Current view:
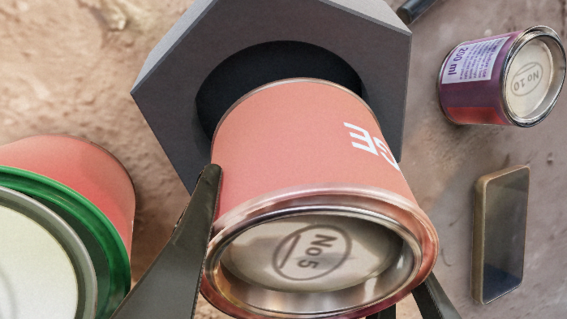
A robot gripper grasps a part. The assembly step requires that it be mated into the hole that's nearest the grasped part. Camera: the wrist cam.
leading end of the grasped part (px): [296, 159]
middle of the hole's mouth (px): [282, 132]
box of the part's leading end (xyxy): [211, 76, 381, 216]
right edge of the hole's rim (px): [371, 120]
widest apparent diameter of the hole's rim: 180 px
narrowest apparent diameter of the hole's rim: 152 px
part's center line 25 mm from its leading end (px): [301, 196]
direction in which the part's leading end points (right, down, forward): [-0.06, -0.69, 0.72]
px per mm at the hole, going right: 2.1
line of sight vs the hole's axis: 35.8 degrees
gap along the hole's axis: 12.1 mm
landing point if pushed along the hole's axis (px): [294, 143]
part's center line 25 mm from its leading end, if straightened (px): [302, 197]
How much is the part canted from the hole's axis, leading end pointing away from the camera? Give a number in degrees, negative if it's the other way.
2.5
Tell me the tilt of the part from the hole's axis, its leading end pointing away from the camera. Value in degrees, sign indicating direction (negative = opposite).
2.5
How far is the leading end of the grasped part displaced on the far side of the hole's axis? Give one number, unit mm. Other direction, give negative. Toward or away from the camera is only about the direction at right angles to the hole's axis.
7.7
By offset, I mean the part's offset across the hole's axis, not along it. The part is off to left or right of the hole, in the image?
Right
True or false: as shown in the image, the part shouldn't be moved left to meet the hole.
False
